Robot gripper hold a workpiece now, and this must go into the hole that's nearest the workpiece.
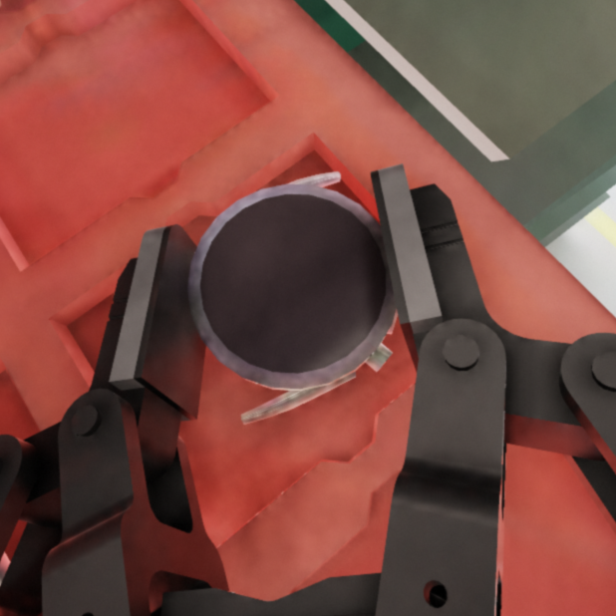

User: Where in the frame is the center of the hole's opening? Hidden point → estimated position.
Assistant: (262, 320)
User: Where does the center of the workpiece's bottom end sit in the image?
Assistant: (295, 290)
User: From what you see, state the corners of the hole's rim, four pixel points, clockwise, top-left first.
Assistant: (40, 306), (305, 121), (501, 335), (205, 584)
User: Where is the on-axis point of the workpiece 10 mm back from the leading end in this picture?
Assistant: (292, 278)
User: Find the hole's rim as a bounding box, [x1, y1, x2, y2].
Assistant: [40, 121, 501, 584]
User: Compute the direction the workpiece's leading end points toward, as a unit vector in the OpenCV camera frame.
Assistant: [0.06, 0.35, 0.93]
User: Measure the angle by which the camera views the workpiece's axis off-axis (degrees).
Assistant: 16 degrees
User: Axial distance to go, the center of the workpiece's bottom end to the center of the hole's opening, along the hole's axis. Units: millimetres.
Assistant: Hard to tell from nearly end-on: probably 13 to 28 mm. A look from the side would settle it.
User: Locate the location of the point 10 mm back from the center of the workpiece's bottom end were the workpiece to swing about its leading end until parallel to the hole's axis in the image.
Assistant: (292, 279)
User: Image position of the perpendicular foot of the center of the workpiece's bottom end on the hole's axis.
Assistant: (253, 305)
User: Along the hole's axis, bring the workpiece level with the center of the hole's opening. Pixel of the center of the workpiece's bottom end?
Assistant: (299, 307)
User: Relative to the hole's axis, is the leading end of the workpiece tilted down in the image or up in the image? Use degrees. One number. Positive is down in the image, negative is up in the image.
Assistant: 1
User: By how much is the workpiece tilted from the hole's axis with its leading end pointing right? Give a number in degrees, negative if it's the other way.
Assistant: 0
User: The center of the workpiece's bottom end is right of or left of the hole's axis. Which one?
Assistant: right
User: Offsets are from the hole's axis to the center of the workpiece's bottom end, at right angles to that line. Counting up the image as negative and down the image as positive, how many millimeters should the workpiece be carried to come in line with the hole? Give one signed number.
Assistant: +3.3 mm
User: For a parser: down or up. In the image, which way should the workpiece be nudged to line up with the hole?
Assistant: down
